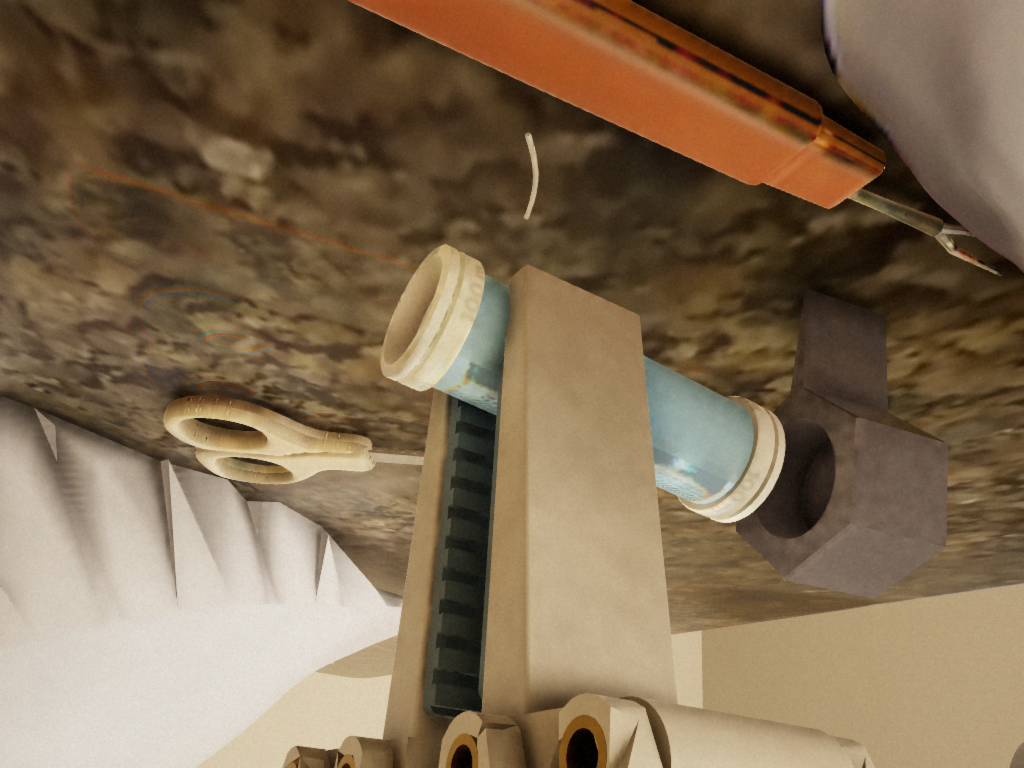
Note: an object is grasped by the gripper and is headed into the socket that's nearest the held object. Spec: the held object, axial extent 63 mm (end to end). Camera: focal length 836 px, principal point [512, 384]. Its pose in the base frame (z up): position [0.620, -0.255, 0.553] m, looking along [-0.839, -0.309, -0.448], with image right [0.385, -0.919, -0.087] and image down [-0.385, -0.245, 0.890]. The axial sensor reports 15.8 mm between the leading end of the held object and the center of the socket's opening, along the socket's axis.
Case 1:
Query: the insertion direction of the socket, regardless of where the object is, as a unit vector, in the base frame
[0.00, -1.00, 0.00]
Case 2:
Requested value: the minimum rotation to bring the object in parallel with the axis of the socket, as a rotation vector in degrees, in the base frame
[6, 0, 8]
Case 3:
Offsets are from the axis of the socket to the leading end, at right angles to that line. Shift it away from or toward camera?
Away
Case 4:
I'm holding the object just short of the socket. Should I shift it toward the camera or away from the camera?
I should shift it away from the camera.
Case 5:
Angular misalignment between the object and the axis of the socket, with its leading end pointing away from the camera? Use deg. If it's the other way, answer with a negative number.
+4.0
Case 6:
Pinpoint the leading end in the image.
[739, 465]
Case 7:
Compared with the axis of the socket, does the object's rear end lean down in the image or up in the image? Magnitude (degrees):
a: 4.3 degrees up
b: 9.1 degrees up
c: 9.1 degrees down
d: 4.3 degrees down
b
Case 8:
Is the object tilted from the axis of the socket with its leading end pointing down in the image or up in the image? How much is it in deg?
Down, 9.1 degrees
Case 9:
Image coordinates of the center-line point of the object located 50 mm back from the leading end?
[478, 341]
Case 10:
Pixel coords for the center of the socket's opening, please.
[791, 478]
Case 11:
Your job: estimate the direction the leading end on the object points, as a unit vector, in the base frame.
[-0.13, -0.99, 0.11]
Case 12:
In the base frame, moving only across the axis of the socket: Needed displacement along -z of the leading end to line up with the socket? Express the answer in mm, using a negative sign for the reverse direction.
+3
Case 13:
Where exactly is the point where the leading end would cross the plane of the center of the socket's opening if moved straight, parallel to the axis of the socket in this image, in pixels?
[817, 485]
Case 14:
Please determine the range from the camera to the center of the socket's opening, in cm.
15.8 cm
